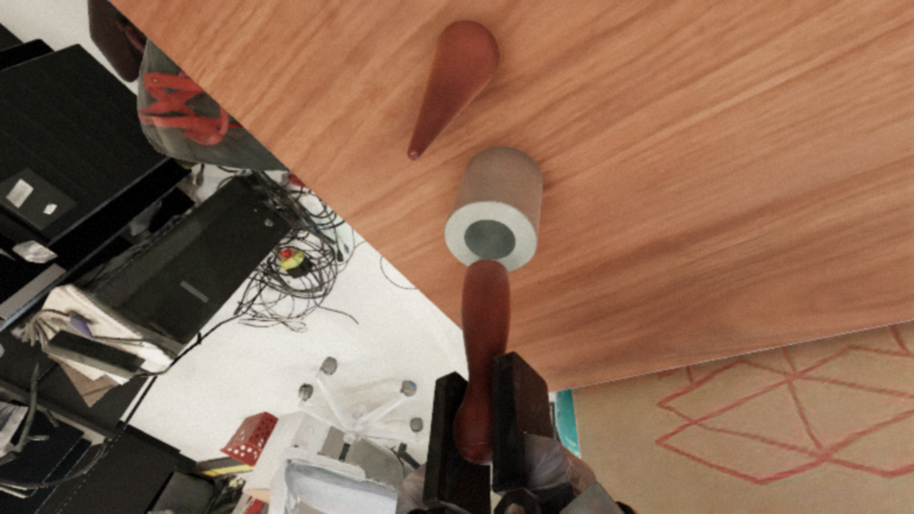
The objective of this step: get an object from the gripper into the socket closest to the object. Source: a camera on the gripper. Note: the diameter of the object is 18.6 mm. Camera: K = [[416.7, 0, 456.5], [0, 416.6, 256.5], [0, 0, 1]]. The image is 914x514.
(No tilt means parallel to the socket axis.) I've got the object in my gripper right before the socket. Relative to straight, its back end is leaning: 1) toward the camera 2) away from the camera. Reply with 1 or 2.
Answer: 1
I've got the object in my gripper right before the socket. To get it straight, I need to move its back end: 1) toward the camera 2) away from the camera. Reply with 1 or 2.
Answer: 2
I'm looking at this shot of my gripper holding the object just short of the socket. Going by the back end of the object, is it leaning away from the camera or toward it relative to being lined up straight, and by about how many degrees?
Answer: Toward the camera, 3°
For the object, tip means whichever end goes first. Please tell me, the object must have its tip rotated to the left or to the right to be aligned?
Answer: To the right.
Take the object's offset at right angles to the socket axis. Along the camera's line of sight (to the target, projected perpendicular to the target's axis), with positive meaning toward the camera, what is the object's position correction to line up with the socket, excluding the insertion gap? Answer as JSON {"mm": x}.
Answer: {"mm": 11.5}
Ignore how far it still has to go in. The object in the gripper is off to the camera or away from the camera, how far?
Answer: Away from the camera, 11.5 mm.
